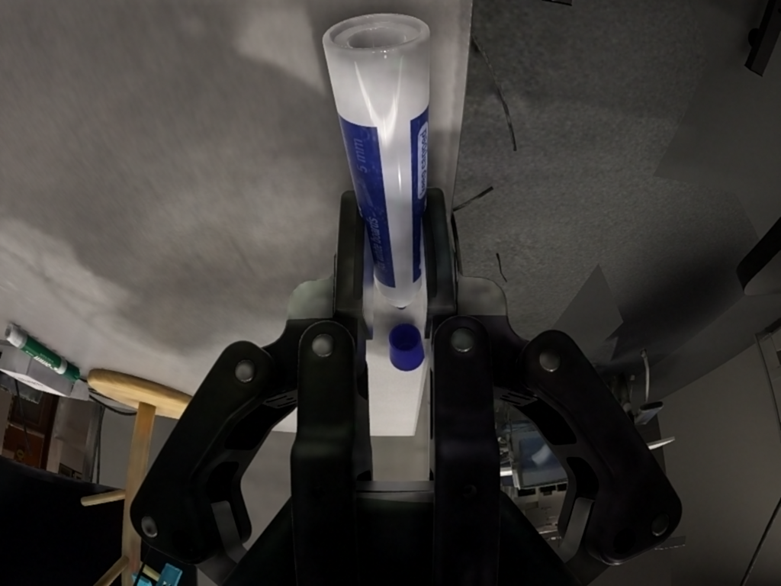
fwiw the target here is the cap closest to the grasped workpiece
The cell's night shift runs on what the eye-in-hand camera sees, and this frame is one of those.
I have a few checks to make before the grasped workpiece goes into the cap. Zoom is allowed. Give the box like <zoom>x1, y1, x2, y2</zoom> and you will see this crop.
<zoom>340, 250, 460, 370</zoom>
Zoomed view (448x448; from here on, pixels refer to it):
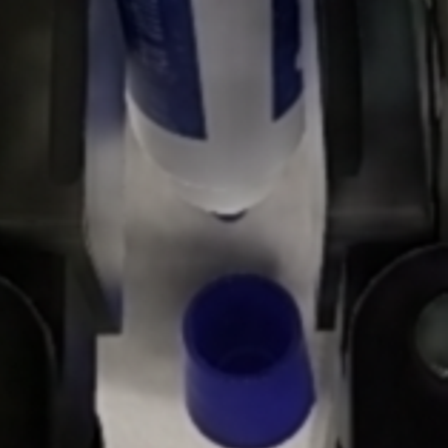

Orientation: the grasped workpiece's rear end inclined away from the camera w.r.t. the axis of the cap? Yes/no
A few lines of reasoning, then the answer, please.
Leading end at [231, 211]
30 mm back along its center line: [220, 83]
If it were straight, that would be at [213, 54]
The difference has a component of 28.0 px towards the camera
At about 8.76 px/mm, that's 28.0 / 8.76 = 3.2 mm
Its rear end leans asin(3.2 / 30) = 6° that way, so its leading end points away from the camera
Final answer: No

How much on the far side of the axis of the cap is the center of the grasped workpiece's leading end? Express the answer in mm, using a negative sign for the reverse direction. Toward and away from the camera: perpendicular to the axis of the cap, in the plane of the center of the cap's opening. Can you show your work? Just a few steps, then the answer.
Leading end at [231, 211], cap at [242, 326]
Gap along the axis ≈ 24.3 mm
Pushed straight in, it lands at [241, 303]
Its miss has a component of 22.4 px away from the camera
Scale that way ≈ 7.07 px/mm
Offset = 22.4 / 7.07 = 3.2 mm
Final answer: 3.2

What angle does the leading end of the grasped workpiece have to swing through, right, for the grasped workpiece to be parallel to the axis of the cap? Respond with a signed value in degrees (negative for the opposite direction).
1
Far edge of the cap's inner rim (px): [236, 279]
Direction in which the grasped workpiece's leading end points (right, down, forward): [0.06, 0.43, 0.90]
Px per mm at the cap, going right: 7.9
